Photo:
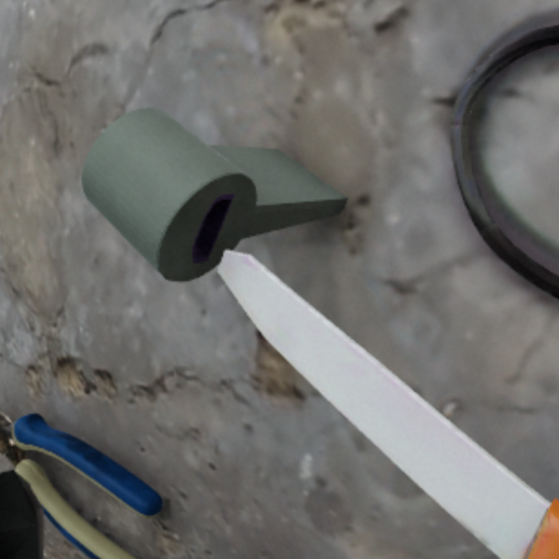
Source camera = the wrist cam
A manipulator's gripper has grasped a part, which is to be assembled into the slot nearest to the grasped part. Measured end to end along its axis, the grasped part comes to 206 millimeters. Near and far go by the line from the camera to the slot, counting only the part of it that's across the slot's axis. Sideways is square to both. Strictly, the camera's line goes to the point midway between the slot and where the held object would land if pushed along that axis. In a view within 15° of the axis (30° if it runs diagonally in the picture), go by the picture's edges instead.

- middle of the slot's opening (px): (210, 230)
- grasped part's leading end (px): (222, 259)
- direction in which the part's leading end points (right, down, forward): [-0.70, -0.53, 0.48]
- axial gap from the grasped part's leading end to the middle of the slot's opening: 8.7 mm
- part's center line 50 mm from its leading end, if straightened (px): (367, 381)
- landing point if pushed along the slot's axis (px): (201, 241)
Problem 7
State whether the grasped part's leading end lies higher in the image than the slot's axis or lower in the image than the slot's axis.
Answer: lower
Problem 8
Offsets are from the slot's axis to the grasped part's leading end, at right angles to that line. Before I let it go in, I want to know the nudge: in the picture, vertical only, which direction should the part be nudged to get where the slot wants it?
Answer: Up
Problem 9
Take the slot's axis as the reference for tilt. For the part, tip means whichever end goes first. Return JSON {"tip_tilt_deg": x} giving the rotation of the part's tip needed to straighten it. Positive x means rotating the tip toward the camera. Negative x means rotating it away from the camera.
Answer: {"tip_tilt_deg": 6}
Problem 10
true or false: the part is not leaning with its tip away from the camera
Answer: false
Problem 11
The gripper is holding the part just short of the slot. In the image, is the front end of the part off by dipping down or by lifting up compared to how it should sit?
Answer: up
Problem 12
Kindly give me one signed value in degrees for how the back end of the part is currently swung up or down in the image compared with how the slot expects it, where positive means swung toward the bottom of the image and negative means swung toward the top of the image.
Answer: +3°
